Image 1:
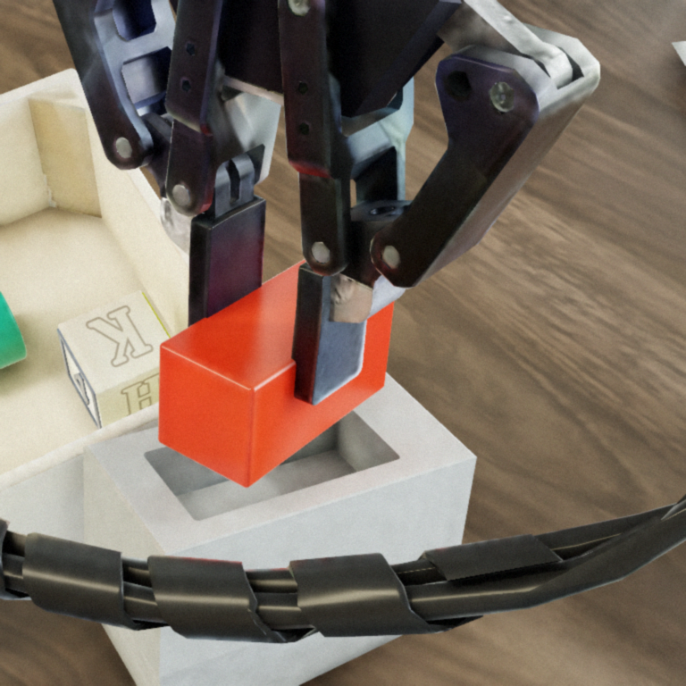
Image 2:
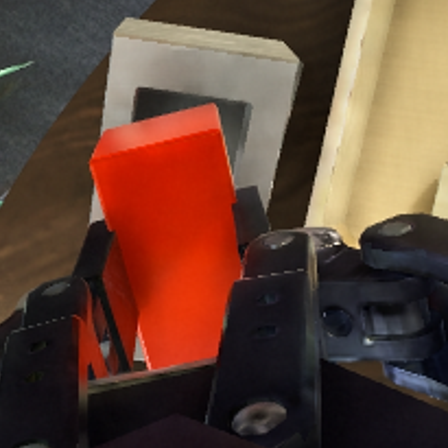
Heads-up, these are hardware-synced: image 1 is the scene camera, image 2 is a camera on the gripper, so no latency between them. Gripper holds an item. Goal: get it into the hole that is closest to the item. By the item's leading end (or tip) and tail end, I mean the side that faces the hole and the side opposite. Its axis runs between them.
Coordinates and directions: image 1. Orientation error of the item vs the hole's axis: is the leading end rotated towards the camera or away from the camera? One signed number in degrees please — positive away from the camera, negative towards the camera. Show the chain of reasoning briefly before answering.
If it were straight, the item would be seen about 55° from end-on
It's seen about 54° from end-on
Its tail end leans 55 - 54 = 1° towards the camera, so its leading end points away from the camera
Final answer: +1

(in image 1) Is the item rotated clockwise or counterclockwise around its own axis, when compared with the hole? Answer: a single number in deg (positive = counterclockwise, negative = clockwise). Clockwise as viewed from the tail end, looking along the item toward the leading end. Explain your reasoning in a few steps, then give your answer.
Across its leading end, its midline runs from [232, 392] to [320, 437]
Matched to the hole, that would run from [248, 385] to [303, 445]
So it's rolled about 23° counterclockwise
Final answer: +23

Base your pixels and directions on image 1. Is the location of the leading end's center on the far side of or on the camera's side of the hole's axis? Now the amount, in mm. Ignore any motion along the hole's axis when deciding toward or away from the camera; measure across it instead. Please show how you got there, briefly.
Image 1: leading end at [275, 414], hole at [273, 455]
Image 2: leading end at [185, 226], hole at [175, 205]
Let g be the gap along the axis, d the offset away from image 1's camera, and s the offset to the right in image 1
s ≈ -0.3 mm
In image 1 it looks 10.7 mm out along the axis: 0.8 g + 0.6 d = 10.7
In image 2 it looks 3.0 mm across the axis (right is positive): 0.79 d - 0.61 s = 3.0
Solving: g = 10.7 mm, d = 3.6 mm
Final answer: far side, 3.6 mm

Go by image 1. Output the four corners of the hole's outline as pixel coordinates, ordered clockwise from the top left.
[141, 453], [341, 398], [401, 458], [195, 522]

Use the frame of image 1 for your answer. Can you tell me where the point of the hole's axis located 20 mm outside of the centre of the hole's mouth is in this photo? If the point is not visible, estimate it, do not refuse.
[278, 393]

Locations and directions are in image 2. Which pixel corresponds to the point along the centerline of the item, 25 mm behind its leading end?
[183, 263]

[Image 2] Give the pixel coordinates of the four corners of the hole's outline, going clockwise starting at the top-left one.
[135, 85], [253, 103], [211, 313], [106, 296]

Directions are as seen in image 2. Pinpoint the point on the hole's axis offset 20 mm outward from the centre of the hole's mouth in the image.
[173, 231]

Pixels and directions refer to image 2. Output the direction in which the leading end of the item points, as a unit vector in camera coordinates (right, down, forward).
[0.08, -0.36, 0.93]

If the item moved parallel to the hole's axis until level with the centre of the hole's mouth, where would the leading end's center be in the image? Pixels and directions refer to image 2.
[186, 212]

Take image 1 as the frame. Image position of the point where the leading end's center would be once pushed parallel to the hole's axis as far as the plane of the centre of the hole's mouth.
[272, 447]

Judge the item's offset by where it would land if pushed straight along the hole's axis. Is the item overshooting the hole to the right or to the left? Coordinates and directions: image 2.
right

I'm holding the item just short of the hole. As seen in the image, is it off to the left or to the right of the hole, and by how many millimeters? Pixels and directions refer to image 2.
To the right, 3.0 mm
